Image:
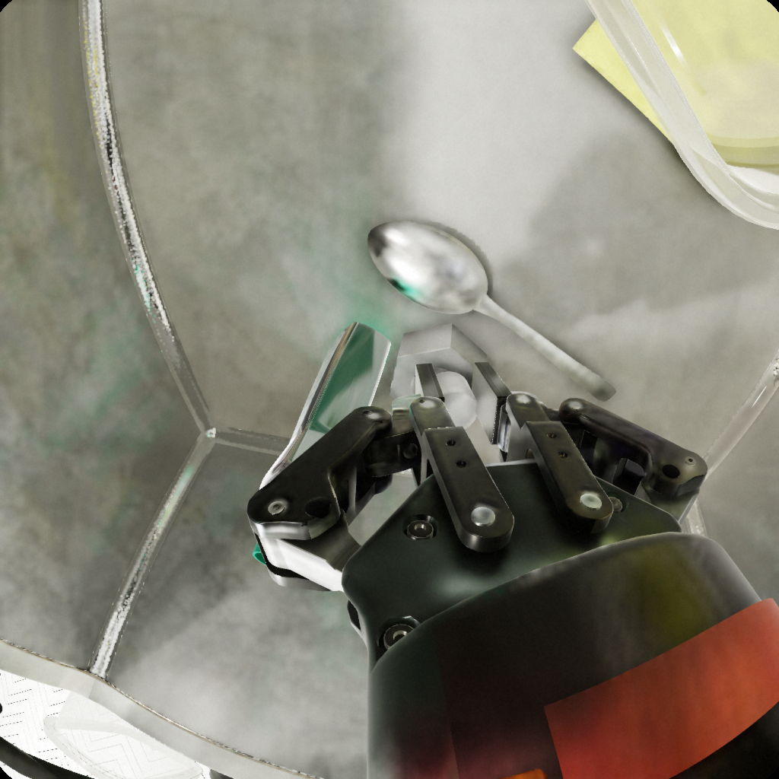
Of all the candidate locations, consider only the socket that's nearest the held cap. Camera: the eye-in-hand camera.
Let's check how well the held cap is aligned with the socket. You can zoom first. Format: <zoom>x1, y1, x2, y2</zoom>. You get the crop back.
<zoom>340, 340, 480, 480</zoom>
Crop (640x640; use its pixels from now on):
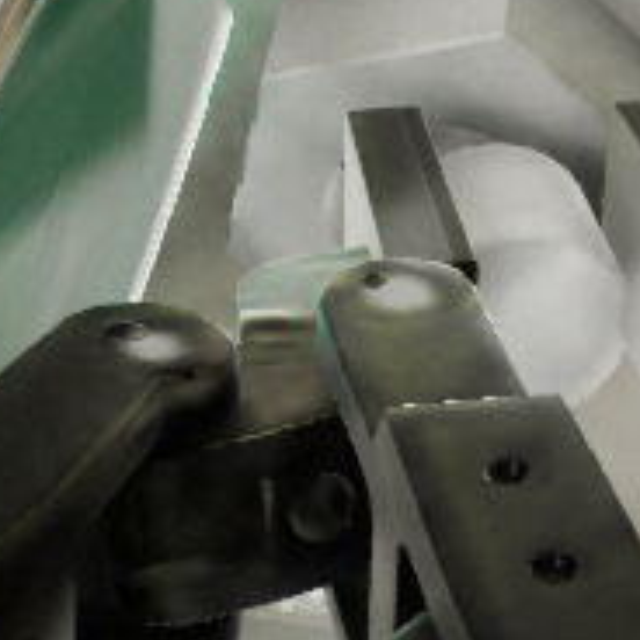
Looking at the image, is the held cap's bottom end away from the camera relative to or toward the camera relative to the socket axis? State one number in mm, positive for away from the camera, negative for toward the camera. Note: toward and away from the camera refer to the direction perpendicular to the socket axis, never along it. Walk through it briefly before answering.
Leading end at (483, 239), socket at (441, 217)
Gap along the axis ≈ 4.4 mm
Pushed straight in, it lands at (485, 211)
Its miss has a component of 11.0 px toward the camera
Scale that way ≈ 6.79 px/mm
Offset = 11.0 / 6.79 = 1.6 mm
Answer: -1.6
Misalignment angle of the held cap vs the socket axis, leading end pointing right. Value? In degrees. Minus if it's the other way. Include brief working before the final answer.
Leading end at (483, 239)
10 mm back along its center line: (504, 291)
If it were straight, that would be at (476, 305)
The difference has a component of 26.0 px right
At about 9.76 px/mm, that's 26.0 / 9.76 = 2.7 mm
Its back end leans asin(2.7 / 10) = 16° that way, so its leading end points left
Answer: -16
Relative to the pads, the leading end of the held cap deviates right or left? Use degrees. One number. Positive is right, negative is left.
-2
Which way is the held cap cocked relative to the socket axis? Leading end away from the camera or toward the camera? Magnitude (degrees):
12° away
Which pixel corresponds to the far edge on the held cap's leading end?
(477, 328)
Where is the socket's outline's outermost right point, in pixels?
(558, 231)
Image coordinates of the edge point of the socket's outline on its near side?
(450, 127)
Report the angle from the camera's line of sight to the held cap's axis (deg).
35
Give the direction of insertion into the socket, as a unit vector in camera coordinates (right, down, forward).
[0.18, -0.68, 0.72]
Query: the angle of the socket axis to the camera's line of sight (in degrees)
43
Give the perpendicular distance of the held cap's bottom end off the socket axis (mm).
5.0
